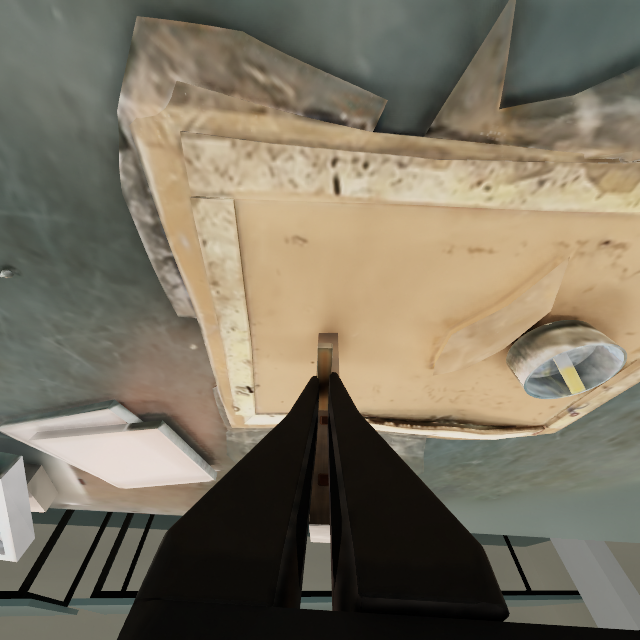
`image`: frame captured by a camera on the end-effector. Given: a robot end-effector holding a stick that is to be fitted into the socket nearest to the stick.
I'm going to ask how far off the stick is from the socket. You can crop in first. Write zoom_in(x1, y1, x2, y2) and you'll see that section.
zoom_in(270, 360, 370, 460)
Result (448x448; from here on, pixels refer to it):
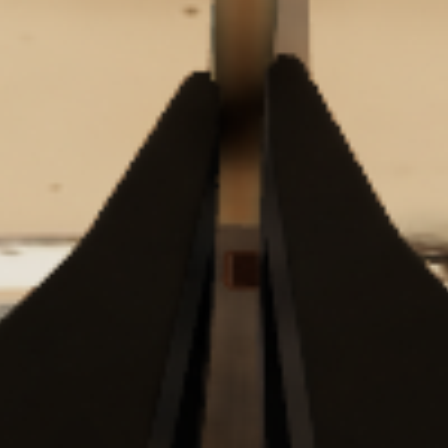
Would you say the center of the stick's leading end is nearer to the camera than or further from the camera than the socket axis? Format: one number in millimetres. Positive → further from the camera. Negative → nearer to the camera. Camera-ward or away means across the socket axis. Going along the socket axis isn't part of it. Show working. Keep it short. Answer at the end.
Leading end at [238, 215], socket at [259, 269]
Gap along the axis ≈ 2.7 mm
Pushed straight in, it lands at [238, 228]
Its miss has a component of 40.4 px further from the camera
Scale that way ≈ 8.67 px/mm
Offset = 40.4 / 8.67 = 4.7 mm
Answer: 4.7
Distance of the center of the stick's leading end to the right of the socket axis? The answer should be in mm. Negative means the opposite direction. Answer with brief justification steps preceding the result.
Leading end at [238, 215], socket at [259, 269]
Gap along the axis ≈ 2.7 mm
Pushed straight in, it lands at [238, 228]
Its miss has a component of 21.8 px to the left
Scale that way ≈ 9.38 px/mm
Offset = 21.8 / 9.38 = 2.3 mm
Answer: -2.3
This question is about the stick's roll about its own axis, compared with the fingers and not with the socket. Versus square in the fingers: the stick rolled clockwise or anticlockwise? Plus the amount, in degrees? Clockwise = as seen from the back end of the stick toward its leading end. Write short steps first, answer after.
Across its leading end, its midline runs from [212, 214] to [265, 215]
Square in the fingers, that would run from [212, 213] to [265, 216]
So it's rolled about 1° anticlockwise
Answer: 1° anticlockwise
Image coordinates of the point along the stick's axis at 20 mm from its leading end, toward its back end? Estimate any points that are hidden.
[242, 104]
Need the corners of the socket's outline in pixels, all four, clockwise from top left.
[229, 252], [289, 254], [290, 287], [228, 285]
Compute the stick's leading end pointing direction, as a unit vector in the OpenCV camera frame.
[-0.01, 0.75, 0.66]
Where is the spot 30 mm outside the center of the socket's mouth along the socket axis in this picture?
[265, 95]
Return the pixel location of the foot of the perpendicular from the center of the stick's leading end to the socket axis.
[260, 256]
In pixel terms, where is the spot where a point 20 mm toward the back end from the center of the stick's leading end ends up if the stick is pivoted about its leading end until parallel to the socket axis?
[240, 100]
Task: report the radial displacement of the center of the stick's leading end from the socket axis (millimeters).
5.2
